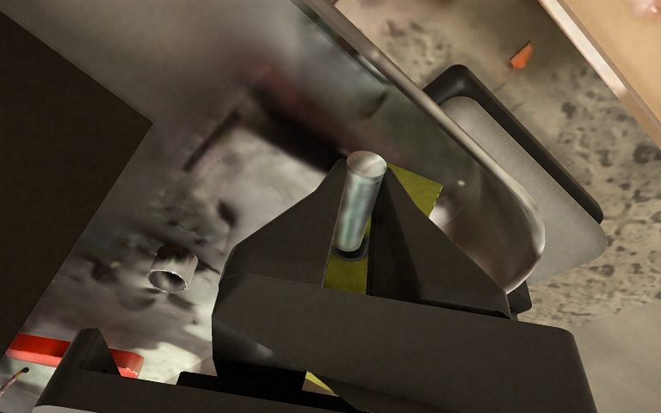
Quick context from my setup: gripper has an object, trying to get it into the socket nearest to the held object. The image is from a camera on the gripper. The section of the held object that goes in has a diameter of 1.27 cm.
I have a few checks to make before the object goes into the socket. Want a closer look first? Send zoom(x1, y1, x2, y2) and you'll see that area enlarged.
zoom(270, 140, 420, 290)
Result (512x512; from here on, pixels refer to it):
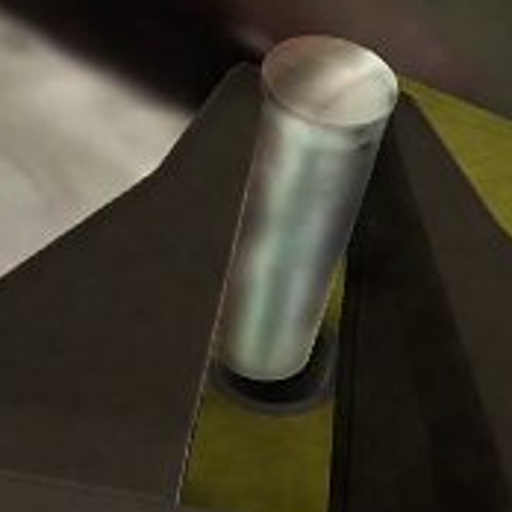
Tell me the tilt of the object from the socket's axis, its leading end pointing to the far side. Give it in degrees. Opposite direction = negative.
-1
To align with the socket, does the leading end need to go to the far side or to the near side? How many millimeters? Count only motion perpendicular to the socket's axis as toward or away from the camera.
0 mm
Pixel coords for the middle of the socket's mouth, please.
(272,355)
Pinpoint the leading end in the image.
(259,343)
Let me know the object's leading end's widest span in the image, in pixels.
102 px
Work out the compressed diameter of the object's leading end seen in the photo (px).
76 px
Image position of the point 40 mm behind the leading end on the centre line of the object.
(329,83)
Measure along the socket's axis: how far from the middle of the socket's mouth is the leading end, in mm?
2 mm
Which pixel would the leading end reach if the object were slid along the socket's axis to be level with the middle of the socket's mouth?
(257,354)
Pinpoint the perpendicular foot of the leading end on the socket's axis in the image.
(274,344)
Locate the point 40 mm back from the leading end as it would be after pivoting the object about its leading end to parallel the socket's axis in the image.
(325,87)
